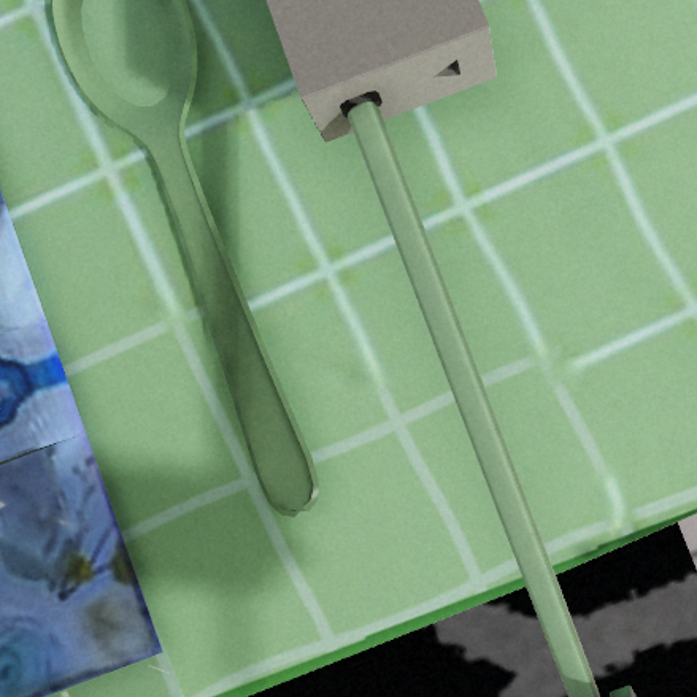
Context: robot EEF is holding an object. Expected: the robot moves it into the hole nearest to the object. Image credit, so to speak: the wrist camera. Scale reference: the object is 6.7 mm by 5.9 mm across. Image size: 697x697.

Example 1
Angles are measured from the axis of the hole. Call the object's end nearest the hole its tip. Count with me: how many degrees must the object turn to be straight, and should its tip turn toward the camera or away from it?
4 degrees, toward the camera.

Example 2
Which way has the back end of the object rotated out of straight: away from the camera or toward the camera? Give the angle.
Toward the camera, 4°

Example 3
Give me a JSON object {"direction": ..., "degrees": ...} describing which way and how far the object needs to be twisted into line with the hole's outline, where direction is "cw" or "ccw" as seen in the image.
{"direction": "cw", "degrees": 13}

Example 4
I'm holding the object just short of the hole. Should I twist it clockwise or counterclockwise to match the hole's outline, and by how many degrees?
Clockwise, 13 degrees.
